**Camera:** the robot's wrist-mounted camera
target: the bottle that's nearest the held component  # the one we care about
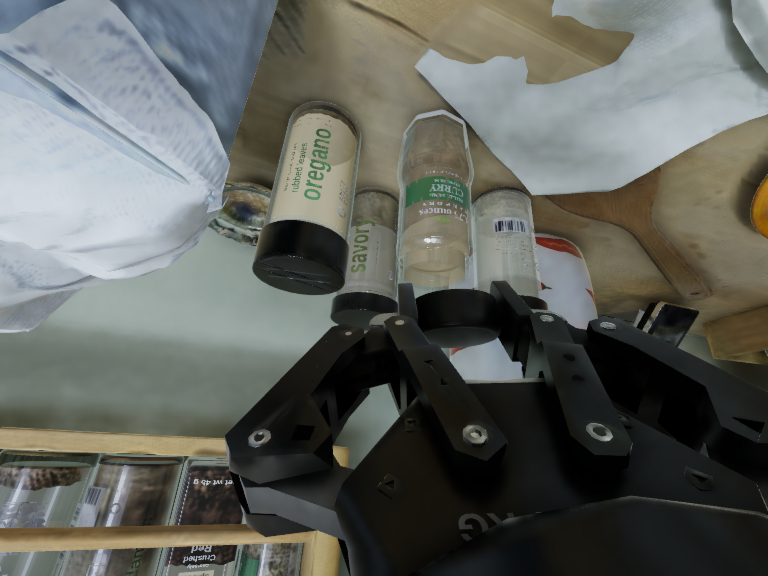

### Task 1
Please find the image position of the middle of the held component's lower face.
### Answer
[451, 304]
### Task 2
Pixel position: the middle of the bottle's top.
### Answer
[433, 278]
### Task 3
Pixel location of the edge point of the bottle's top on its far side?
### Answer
[434, 291]
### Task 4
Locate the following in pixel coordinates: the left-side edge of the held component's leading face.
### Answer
[409, 307]
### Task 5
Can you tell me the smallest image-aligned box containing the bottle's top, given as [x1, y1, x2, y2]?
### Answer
[398, 261, 470, 291]
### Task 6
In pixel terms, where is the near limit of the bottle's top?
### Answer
[433, 261]
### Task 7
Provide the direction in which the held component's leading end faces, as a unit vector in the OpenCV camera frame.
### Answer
[0.00, -0.92, 0.40]
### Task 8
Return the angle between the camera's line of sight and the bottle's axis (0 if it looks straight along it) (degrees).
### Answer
65
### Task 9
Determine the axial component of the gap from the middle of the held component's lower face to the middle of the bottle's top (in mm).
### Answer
18
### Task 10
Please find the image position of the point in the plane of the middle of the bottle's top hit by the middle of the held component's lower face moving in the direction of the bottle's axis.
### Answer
[451, 270]
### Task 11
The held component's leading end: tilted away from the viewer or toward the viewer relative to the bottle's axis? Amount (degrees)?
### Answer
1 degree toward
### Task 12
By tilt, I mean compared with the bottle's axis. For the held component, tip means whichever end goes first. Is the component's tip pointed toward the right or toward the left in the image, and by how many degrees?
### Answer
Toward the left, 4°
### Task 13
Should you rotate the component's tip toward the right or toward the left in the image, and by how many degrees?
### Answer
Toward the right, 4°
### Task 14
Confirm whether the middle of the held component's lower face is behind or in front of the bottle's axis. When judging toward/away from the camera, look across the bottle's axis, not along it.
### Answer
in front
